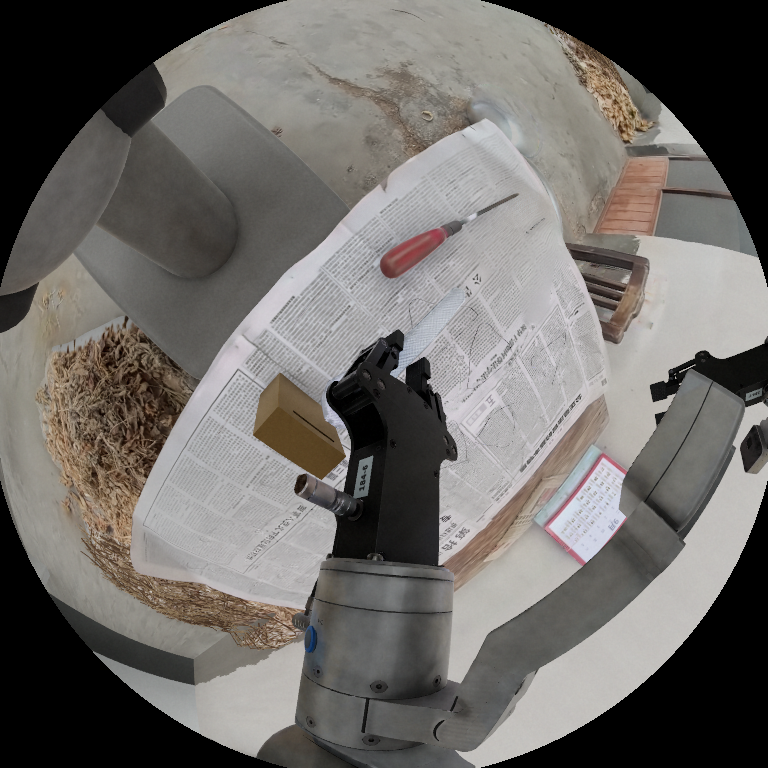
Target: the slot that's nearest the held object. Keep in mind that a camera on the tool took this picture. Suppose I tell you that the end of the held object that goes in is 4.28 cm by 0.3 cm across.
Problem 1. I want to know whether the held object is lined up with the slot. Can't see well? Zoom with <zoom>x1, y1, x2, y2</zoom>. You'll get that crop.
<zoom>240, 250, 470, 480</zoom>
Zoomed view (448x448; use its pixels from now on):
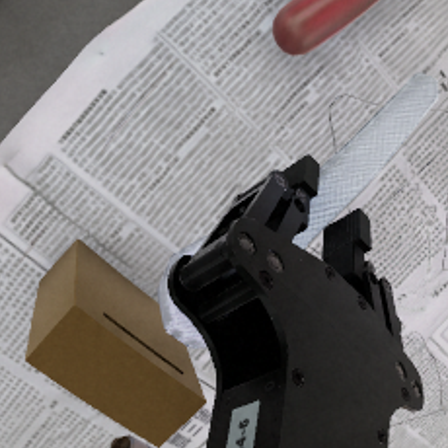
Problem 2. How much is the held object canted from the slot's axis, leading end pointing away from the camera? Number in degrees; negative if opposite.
6
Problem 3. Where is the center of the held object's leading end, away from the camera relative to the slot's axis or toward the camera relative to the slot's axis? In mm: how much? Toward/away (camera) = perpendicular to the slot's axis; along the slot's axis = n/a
Can't tell exactly from this view: somewhere between 2.0 mm toward and 9.0 mm away. A closer look or another angle would help.
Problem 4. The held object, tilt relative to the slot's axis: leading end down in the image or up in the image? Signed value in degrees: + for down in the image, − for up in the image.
0
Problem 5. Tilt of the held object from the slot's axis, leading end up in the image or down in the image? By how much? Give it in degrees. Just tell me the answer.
0 degrees
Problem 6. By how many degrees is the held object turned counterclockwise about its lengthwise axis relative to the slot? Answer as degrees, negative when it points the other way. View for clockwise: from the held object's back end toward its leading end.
-1
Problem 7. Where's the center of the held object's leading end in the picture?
(176, 339)
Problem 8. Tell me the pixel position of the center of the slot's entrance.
(144, 345)
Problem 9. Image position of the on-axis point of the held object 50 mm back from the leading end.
(263, 253)
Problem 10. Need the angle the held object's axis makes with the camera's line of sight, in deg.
69 degrees
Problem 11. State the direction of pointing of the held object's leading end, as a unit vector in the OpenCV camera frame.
[-0.71, 0.70, 0.12]
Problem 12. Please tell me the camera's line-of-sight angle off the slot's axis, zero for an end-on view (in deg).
72 degrees
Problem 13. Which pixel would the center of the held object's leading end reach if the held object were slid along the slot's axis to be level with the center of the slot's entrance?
(161, 354)
